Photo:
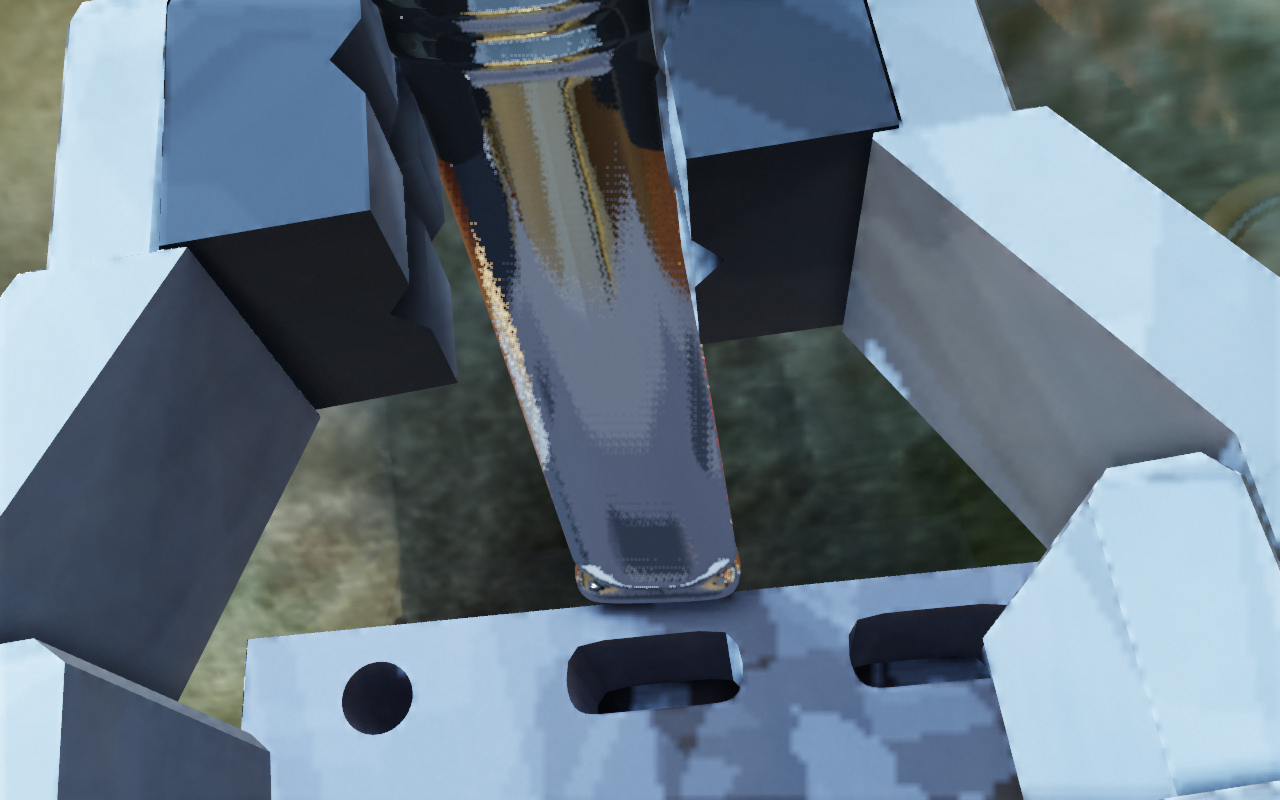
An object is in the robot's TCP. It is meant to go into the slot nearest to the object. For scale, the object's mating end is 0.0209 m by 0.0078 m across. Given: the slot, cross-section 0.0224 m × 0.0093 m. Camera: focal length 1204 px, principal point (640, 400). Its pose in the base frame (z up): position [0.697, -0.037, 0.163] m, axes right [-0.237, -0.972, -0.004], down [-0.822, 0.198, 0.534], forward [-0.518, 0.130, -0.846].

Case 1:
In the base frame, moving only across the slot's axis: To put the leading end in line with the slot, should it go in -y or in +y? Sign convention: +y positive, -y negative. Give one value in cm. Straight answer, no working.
0.25
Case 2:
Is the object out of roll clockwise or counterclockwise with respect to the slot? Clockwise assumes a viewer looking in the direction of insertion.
Clockwise
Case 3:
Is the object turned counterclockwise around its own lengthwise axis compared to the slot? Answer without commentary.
No
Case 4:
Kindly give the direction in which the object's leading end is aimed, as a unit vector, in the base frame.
[-0.84, 0.11, -0.53]
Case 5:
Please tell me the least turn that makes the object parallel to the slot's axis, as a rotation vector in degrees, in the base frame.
[0, 0, 1]
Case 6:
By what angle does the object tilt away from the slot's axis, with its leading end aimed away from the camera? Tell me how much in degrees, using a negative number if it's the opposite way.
0
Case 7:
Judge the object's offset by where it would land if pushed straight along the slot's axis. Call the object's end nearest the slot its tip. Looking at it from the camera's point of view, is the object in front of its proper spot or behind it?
behind
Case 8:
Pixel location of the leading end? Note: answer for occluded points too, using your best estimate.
(660, 576)
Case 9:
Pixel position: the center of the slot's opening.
(654, 671)
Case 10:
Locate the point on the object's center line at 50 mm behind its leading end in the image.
(619, 415)
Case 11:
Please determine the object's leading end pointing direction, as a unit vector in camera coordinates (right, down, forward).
[0.09, 0.43, 0.90]
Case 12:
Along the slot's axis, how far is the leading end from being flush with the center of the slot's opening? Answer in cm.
Hard to tell when looking along the axis: probably 0.00 to 1.60 cm. A look from the side would help.
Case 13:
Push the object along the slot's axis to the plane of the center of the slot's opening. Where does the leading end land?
(661, 581)
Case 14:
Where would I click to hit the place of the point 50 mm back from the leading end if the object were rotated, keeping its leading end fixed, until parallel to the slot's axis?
(612, 417)
